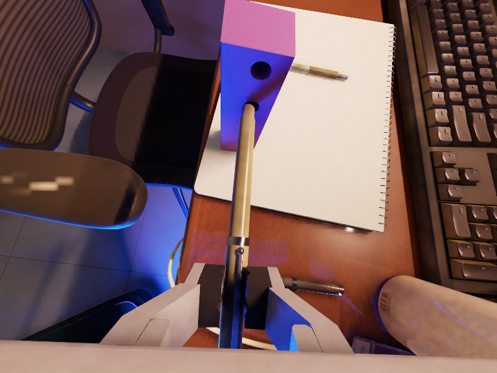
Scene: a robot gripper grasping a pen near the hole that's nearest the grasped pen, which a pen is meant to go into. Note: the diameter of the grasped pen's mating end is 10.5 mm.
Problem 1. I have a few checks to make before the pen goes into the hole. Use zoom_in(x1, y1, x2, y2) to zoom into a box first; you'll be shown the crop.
zoom_in(200, 70, 300, 170)
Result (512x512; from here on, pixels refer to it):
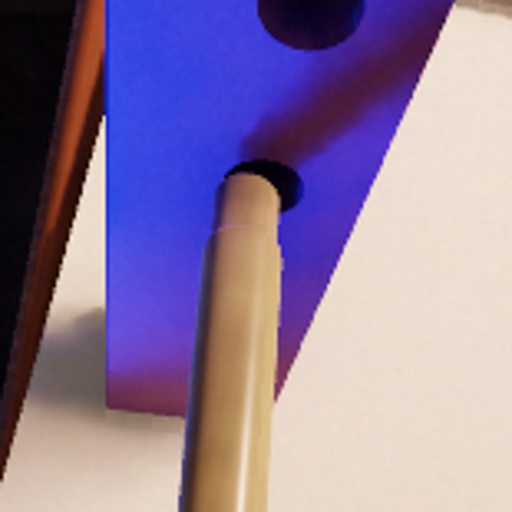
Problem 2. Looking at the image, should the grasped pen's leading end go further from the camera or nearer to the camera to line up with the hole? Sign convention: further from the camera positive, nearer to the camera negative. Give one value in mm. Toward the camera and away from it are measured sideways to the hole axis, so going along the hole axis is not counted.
4.1
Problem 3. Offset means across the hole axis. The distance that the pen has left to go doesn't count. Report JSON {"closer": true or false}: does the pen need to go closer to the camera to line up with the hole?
{"closer": false}
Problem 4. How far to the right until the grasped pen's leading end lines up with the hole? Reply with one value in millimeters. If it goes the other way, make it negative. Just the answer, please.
2.2
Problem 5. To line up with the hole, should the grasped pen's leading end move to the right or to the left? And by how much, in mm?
right, 2.2 mm
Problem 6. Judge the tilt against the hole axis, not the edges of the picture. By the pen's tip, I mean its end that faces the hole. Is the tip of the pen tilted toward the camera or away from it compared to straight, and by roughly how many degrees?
Away from the camera, 7°
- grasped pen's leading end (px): (246, 196)
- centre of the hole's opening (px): (263, 189)
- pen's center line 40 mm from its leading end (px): (226, 457)
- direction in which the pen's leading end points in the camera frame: [0.06, -0.94, 0.34]
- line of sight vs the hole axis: 53 deg
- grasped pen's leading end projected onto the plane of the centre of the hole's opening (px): (248, 167)
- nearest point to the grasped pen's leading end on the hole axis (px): (261, 217)
